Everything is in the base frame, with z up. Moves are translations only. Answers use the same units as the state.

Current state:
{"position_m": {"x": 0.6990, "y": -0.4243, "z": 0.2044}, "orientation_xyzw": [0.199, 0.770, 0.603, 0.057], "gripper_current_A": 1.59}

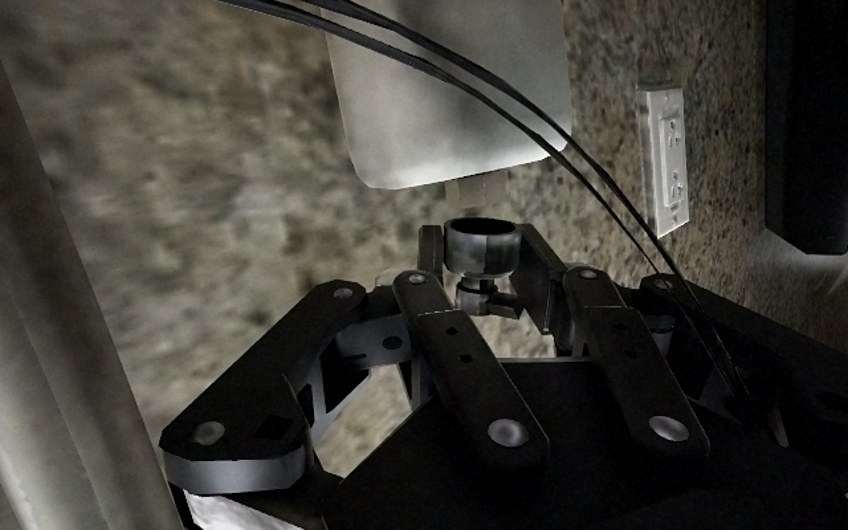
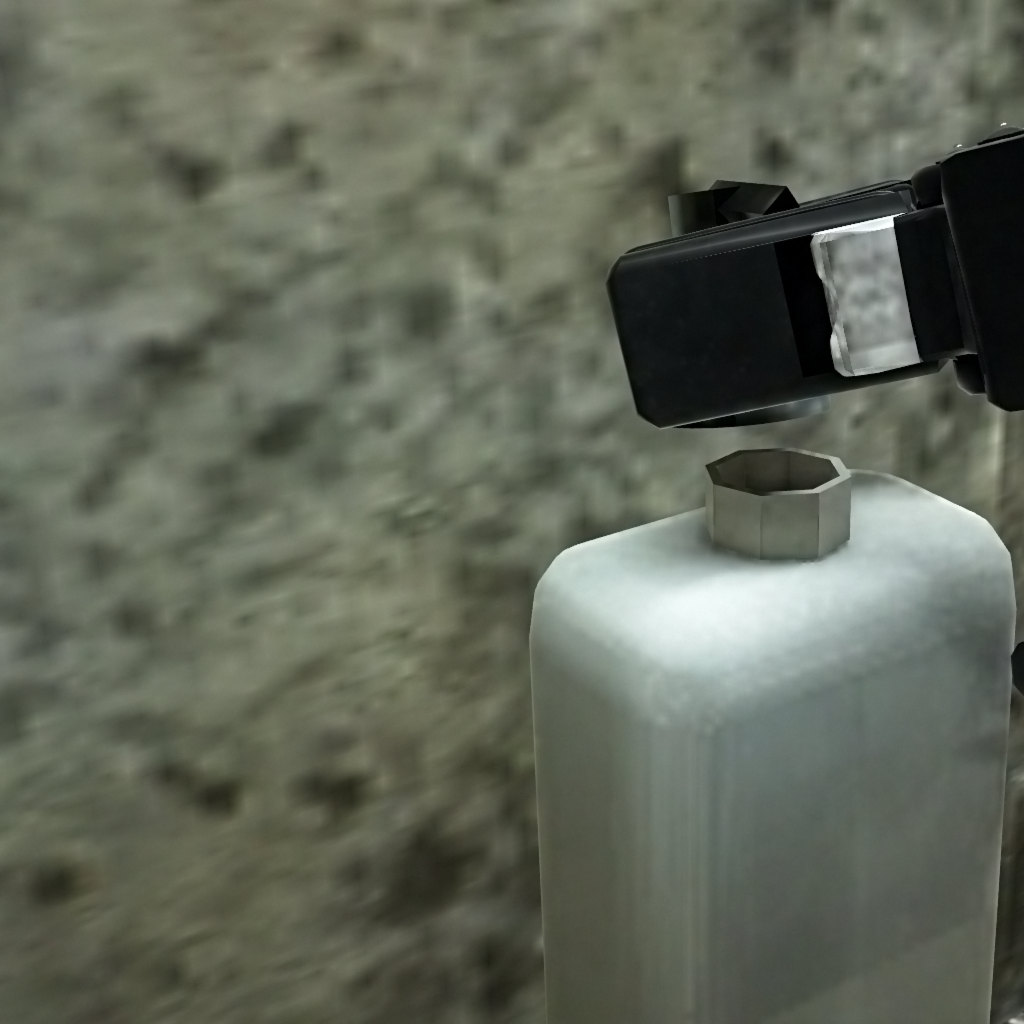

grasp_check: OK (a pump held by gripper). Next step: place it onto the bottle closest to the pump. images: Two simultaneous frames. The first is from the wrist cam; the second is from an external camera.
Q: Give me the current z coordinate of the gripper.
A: 0.2044 m

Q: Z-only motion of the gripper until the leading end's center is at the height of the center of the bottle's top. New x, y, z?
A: {"x": 0.6990, "y": -0.4243, "z": 0.1968}

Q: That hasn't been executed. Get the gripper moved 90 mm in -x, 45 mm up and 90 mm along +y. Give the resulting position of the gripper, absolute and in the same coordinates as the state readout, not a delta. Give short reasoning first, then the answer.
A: Now at {"x": 0.6990, "y": -0.4243, "z": 0.2044}
Move by {"x": -0.0900, "y": 0.0900, "z": 0.0450}
x: 0.6990 - 0.0900 = 0.6090
y: -0.4243 + 0.0900 = -0.3343
z: 0.2044 + 0.0450 = 0.2494
Final answer: {"x": 0.6090, "y": -0.3343, "z": 0.2494}
